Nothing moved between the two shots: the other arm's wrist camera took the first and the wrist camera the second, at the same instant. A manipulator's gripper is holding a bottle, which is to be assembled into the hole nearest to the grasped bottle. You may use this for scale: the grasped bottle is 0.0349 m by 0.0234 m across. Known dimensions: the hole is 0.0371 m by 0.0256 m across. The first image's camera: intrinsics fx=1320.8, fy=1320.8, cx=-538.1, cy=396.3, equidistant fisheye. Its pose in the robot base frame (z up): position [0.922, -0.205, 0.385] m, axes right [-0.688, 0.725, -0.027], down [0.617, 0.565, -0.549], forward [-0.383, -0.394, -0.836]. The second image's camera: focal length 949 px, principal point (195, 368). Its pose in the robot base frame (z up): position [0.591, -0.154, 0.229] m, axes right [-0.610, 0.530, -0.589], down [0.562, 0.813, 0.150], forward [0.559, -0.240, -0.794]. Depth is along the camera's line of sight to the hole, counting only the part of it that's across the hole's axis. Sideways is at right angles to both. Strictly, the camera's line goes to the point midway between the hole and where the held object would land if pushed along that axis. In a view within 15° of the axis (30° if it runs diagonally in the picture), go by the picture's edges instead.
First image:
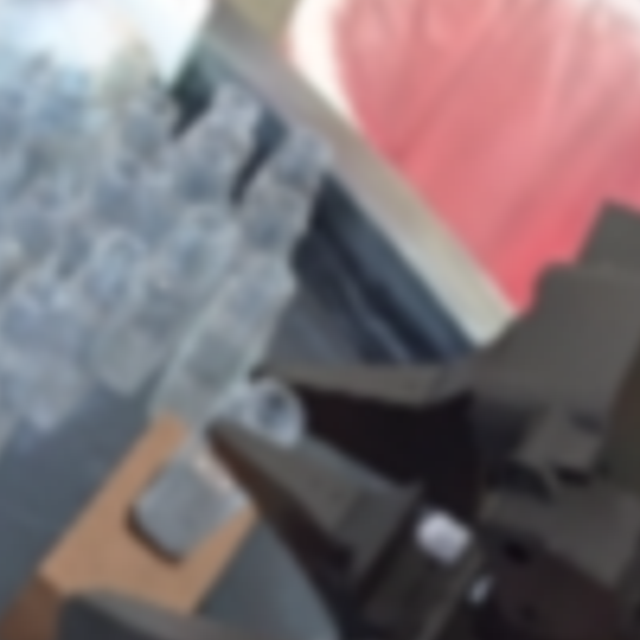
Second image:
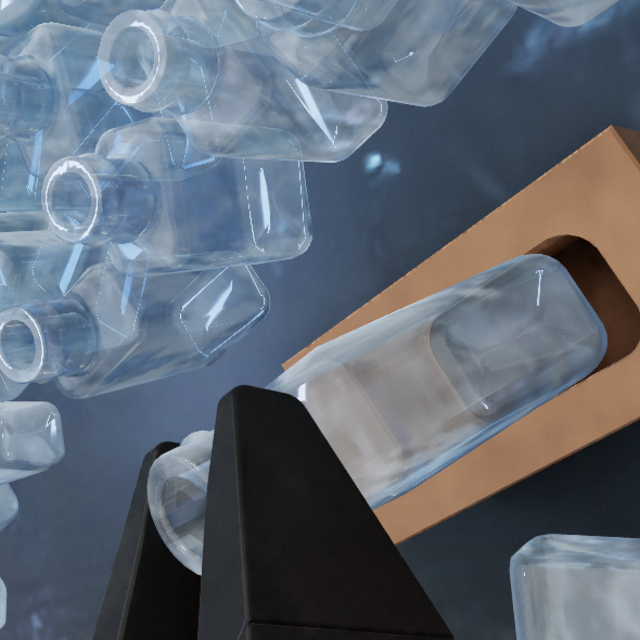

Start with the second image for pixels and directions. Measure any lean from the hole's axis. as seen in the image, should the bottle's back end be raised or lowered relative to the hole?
it should be raised.

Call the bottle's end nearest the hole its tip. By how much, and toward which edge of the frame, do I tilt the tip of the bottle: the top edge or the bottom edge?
4.6° toward the bottom edge

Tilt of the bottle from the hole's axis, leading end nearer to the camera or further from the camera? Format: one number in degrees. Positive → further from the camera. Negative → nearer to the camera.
-15.4

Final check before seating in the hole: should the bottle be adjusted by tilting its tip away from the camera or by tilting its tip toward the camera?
It should be adjusted by tilting its tip 15.4° away from the camera.

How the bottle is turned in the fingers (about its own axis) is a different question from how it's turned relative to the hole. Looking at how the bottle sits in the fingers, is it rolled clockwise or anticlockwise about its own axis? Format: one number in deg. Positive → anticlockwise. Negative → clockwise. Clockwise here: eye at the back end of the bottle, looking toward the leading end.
1.2

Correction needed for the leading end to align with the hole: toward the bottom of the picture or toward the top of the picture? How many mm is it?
0 mm

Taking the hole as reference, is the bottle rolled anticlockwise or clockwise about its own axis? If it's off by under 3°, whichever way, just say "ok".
ok

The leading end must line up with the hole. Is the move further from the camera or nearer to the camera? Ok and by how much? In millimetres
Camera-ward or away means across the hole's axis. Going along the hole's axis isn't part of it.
0 mm

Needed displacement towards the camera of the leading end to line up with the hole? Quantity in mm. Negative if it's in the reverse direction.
0
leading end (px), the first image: (183, 501)
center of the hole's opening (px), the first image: (174, 511)
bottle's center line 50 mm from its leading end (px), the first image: (235, 450)
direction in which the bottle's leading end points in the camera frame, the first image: [0.21, 0.35, 0.91]
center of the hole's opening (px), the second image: (528, 332)
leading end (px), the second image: (514, 338)
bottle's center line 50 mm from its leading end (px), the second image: (340, 434)
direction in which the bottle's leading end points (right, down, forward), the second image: [0.73, -0.31, 0.61]
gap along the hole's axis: 7 mm
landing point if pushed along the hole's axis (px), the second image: (527, 333)
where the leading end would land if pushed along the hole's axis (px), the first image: (174, 512)

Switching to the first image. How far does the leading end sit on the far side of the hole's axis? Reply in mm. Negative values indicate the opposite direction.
0
